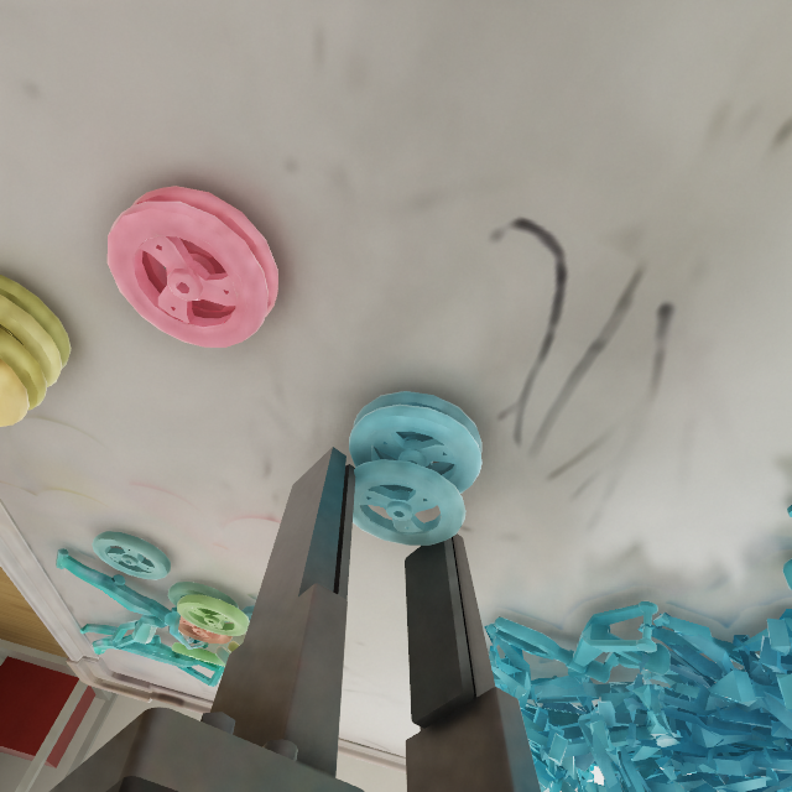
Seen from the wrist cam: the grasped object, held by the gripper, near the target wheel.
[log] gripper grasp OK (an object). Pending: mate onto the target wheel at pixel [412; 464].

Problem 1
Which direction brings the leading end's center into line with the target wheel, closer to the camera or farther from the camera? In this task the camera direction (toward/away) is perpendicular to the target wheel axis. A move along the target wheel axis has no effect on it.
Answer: Closer
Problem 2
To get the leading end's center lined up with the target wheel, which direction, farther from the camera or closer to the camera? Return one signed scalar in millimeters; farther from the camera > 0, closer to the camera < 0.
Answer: -12.4
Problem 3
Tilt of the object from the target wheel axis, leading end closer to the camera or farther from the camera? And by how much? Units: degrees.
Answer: Farther, 1°
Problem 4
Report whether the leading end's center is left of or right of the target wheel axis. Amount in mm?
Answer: Left, 0.3 mm
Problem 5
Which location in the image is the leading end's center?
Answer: (403, 496)
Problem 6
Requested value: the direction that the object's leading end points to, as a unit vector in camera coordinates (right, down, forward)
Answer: [0.20, -0.69, 0.70]
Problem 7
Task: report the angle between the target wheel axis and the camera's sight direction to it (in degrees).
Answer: 53°
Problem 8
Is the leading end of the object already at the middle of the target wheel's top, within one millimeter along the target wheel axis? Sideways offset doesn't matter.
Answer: Yes
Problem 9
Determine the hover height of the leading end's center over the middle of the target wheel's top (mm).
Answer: 0.7 mm
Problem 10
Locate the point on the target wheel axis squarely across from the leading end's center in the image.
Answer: (411, 466)
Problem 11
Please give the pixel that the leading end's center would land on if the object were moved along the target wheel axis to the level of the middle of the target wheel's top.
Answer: (403, 494)
